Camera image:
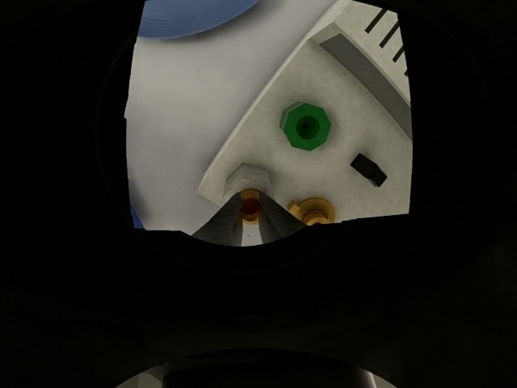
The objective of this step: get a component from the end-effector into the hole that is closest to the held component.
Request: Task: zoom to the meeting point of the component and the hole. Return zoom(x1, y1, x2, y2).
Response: zoom(210, 150, 310, 250)
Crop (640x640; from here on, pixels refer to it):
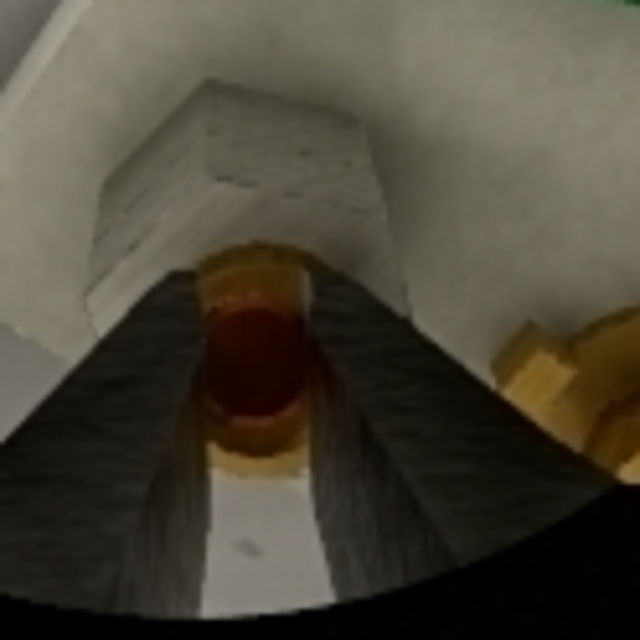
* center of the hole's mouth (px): (260, 396)
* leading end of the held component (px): (252, 355)
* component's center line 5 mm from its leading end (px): (254, 361)
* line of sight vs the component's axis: 6°
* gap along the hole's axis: 6 mm
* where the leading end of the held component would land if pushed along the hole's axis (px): (251, 326)
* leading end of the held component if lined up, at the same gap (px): (262, 427)
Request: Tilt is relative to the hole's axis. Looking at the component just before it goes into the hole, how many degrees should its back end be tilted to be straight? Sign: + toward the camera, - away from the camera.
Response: -23°
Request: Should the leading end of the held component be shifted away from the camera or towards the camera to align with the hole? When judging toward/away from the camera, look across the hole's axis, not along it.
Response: away
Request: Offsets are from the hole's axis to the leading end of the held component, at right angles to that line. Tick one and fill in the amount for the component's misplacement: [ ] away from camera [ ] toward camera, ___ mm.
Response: Toward camera, 8 mm
